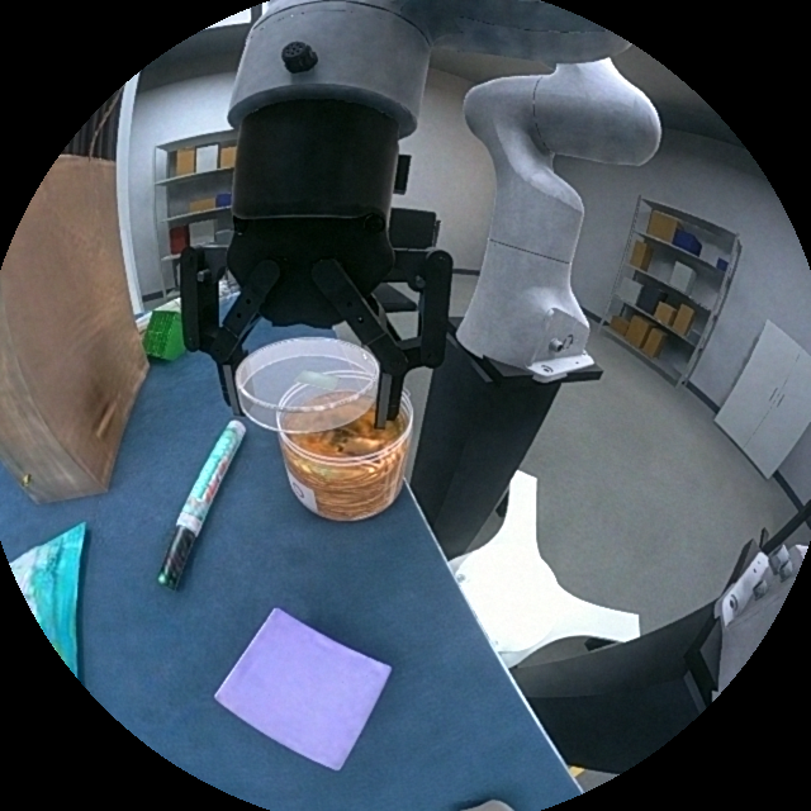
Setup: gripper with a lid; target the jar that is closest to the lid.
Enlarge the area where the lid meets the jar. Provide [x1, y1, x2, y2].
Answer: [160, 290, 460, 590]
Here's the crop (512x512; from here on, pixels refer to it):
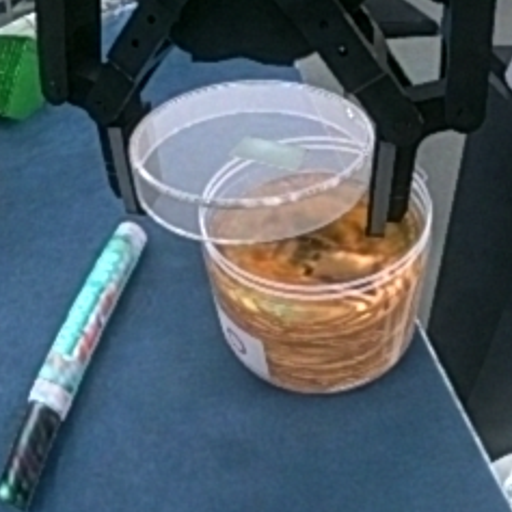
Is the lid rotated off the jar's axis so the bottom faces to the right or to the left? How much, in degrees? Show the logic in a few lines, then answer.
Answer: Bottom at x=252, y=165
10 mm back along its center line: x=251, y=140
If it were straight, that would be at x=250, y=141
The difference has a component of 1.0 px to the right
At about 2.94 px/mm, that's 1.0 / 2.94 = 0.3 mm
Its tail end leans asin(0.3 / 10) = 2° that way, so its bottom points to the left
Answer: Left, 2 degrees
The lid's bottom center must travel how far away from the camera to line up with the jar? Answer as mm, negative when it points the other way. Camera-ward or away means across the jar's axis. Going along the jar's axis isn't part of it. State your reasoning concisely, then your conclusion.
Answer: Bottom at x=252, y=165, jar at x=315, y=199
Gap along the axis ≈ 7.3 mm
Pushed straight on, it lands at x=254, y=182
Its miss has a component of 20.9 px further from the camera
Scale that way ≈ 1.78 px/mm
Offset = 20.9 / 1.78 = 11.7 mm
Answer: -11.7
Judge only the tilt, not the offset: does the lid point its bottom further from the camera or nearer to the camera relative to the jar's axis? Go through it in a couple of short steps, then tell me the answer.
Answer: If it were straight, the lid would be seen about 55° from end-on
It's seen about 57° from end-on
Its tail end leans 57 - 55 = 2° further from the camera, so its bottom points nearer to the camera
Answer: Nearer
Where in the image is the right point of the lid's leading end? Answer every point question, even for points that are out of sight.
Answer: x=369, y=161
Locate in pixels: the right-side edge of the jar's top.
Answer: x=429, y=190
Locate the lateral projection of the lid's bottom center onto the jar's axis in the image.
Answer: x=314, y=181
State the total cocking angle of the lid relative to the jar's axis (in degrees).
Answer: 3 degrees
